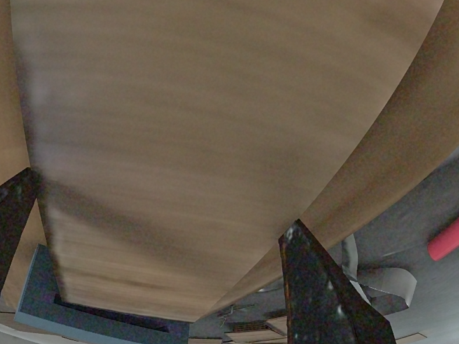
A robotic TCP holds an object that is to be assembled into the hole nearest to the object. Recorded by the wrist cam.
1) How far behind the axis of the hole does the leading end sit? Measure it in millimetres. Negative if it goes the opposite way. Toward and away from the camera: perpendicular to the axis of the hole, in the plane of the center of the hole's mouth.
+1

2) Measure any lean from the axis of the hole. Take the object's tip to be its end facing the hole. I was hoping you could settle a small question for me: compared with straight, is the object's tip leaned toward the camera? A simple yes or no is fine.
No

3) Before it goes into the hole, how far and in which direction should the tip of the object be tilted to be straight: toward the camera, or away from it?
13.7° toward the camera
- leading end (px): x=128, y=311
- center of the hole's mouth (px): x=116, y=315
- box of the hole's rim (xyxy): [53, 293, 170, 333]
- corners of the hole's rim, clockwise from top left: x=55, y=293, x=170, y=324, x=169, y=333, x=53, y=303
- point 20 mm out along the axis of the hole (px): x=133, y=308
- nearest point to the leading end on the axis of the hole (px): x=127, y=311
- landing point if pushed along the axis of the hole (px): x=117, y=315
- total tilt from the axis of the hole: 19.1°
